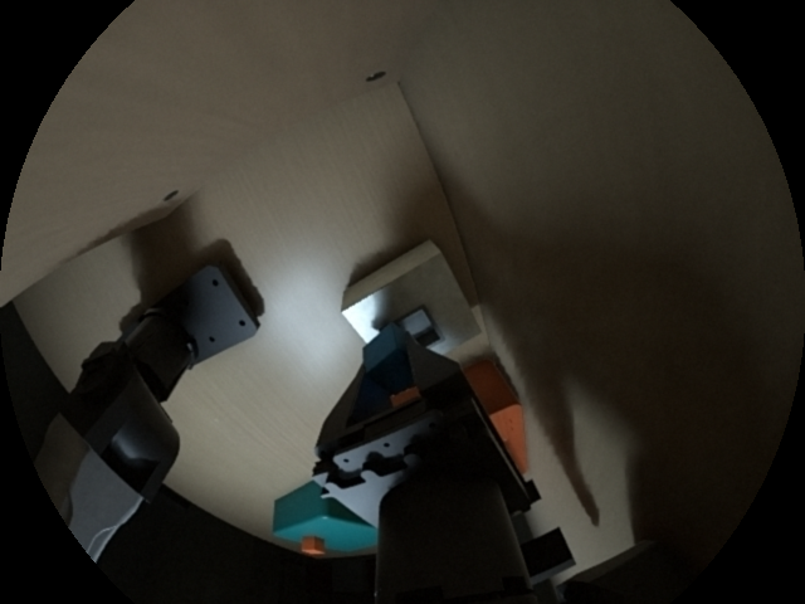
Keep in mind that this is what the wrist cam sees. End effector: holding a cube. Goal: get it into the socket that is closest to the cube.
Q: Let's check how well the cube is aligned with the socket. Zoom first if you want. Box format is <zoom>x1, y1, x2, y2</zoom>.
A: <zoom>310, 240, 470, 400</zoom>
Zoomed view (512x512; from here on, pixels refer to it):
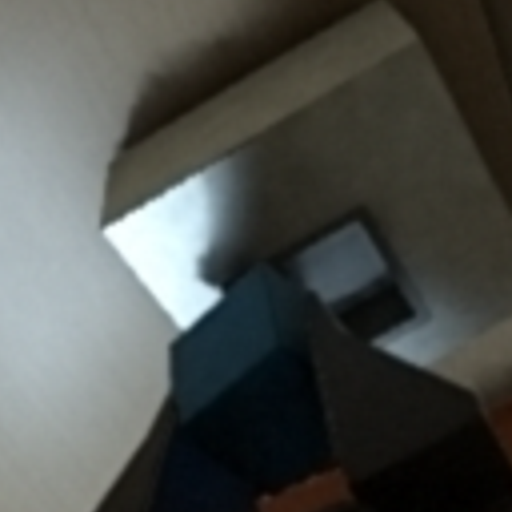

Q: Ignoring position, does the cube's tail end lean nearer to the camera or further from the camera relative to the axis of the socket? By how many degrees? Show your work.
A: Leading end at [260, 338]
20 mm back along its center line: [270, 397]
If it were straight, that would be at [269, 396]
The difference has a component of 1.1 px further from the camera
At about 3.74 px/mm, that's 1.1 / 3.74 = 0.3 mm
Its tail end leans asin(0.3 / 20) = 1° that way, so its leading end points nearer to the camera
Answer: further, 1 degree

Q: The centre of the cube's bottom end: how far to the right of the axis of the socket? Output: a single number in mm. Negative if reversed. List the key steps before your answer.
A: Leading end at [260, 338], socket at [329, 303]
Gap along the axis ≈ 14.7 mm
Pushed straight in, it lands at [254, 301]
Its miss has a component of 73.3 px to the left
Scale that way ≈ 4.2 px/mm
Offset = 73.3 / 4.2 = 17.5 mm
Answer: -17.5

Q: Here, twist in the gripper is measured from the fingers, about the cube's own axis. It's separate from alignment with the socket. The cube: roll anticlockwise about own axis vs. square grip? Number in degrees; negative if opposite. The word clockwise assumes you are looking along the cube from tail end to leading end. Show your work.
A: Across its leading end, its midline runs from [214, 378] to [308, 296]
Square in the fingers, that would run from [204, 369] to [318, 306]
So it's rolled about 14° anticlockwise
Answer: +14

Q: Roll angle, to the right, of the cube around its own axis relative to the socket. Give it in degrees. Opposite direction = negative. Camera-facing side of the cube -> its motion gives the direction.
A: -14

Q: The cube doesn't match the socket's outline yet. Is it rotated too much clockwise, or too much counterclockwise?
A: It's rotated too much counterclockwise.

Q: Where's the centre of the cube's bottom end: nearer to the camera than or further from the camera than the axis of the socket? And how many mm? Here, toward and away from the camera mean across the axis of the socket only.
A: nearer, 5.5 mm

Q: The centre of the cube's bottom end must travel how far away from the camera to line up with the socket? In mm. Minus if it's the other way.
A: +5.5
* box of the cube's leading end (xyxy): [166, 258, 352, 409]
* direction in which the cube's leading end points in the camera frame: [-0.14, -0.46, 0.87]
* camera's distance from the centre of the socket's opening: 21.3 cm
